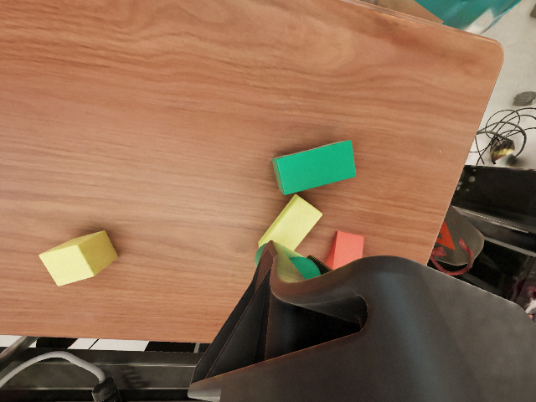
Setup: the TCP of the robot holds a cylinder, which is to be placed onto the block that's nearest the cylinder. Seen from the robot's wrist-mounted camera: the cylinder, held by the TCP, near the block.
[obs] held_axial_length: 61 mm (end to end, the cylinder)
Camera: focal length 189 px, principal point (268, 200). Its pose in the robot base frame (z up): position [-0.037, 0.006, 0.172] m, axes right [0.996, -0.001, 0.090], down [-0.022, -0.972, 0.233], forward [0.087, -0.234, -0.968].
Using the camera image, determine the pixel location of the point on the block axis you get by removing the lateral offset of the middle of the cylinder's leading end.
(293, 236)

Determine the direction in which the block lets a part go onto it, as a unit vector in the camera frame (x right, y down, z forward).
[-0.09, -0.23, 0.97]

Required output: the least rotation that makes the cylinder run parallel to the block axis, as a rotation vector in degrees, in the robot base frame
[16, -9, 0]

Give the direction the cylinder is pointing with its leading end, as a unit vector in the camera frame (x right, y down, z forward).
[-0.23, 0.04, 0.97]

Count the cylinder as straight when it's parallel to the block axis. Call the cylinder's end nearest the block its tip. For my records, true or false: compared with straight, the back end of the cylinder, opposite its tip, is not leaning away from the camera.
True

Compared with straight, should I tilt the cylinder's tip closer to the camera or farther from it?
Closer to the camera.

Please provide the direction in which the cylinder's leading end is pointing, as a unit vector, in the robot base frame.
[-0.15, -0.27, -0.95]

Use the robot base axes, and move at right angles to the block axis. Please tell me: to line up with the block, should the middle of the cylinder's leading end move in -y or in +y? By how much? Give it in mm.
20.3 mm +y

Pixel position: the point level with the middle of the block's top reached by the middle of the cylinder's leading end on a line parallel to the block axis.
(270, 253)

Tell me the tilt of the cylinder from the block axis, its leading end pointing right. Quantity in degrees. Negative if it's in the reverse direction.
-13

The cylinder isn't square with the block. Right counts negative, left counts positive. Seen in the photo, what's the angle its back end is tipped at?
-13°

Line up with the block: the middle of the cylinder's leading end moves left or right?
Right

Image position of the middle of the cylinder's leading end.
(271, 258)

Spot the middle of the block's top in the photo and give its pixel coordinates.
(290, 232)

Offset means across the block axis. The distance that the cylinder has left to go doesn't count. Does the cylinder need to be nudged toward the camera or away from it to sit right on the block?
Toward it

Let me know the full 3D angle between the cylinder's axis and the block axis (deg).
18
